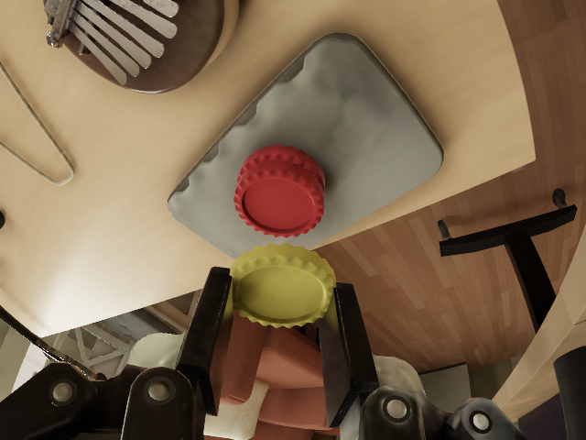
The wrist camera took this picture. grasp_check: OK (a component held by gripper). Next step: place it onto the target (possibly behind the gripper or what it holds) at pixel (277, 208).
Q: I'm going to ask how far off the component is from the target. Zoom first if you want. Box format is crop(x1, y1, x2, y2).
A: crop(160, 100, 370, 310)
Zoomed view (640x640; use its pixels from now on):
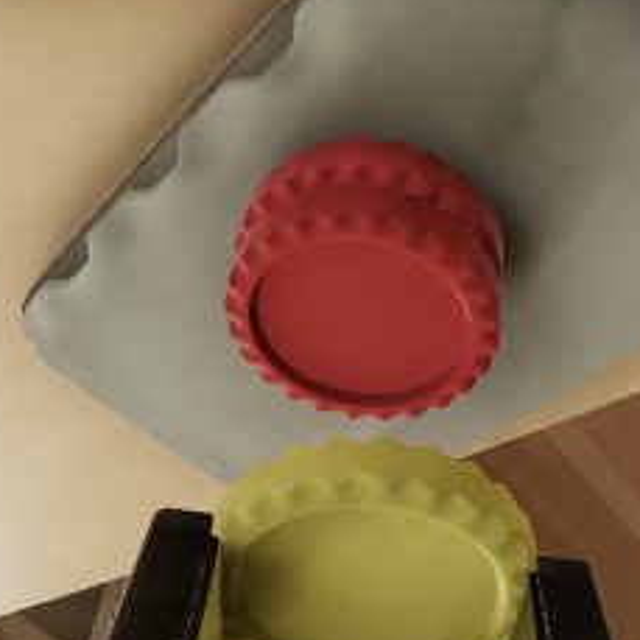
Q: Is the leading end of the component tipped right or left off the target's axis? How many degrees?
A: left, 3.5 degrees
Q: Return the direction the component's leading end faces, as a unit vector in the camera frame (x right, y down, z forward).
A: [0.02, -0.60, 0.80]
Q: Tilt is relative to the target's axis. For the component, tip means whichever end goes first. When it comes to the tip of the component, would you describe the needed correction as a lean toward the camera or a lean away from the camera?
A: Toward
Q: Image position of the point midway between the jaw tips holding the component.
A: [365, 597]
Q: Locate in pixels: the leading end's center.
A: [370, 556]
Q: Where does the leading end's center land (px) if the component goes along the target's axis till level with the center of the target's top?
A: [400, 358]
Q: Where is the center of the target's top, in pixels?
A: [359, 329]
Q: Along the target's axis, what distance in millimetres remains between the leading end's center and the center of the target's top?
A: 27 mm
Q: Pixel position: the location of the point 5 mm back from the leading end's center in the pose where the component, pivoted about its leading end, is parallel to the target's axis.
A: [364, 600]
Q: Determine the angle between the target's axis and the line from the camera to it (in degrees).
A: 44.0 degrees
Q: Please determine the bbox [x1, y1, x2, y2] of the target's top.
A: [224, 215, 499, 422]
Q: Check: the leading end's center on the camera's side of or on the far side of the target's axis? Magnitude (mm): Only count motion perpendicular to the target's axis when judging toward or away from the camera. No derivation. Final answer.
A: far side, 3 mm
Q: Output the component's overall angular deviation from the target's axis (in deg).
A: 10.0 degrees
